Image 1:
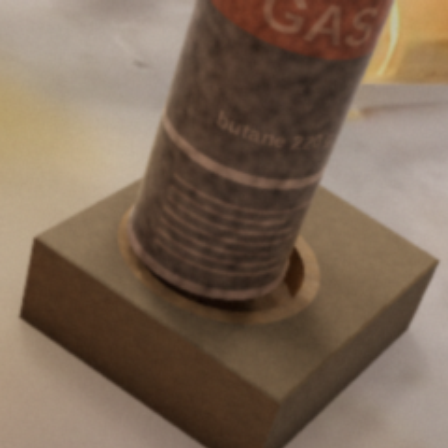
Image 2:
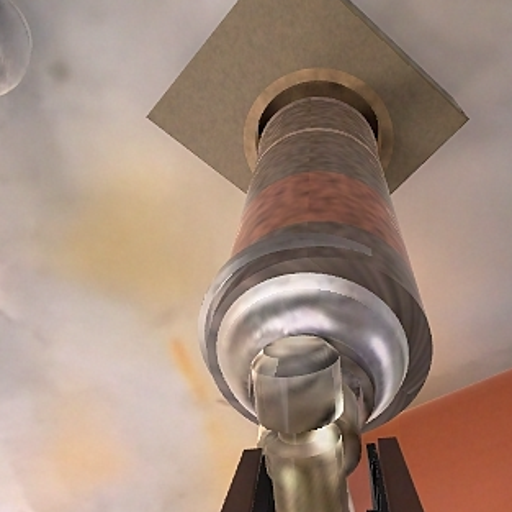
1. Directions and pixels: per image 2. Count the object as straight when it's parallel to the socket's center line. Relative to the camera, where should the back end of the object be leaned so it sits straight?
Away from the camera
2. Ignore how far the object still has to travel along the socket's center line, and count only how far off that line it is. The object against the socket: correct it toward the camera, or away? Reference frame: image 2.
toward the camera
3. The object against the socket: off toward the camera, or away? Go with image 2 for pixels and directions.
away
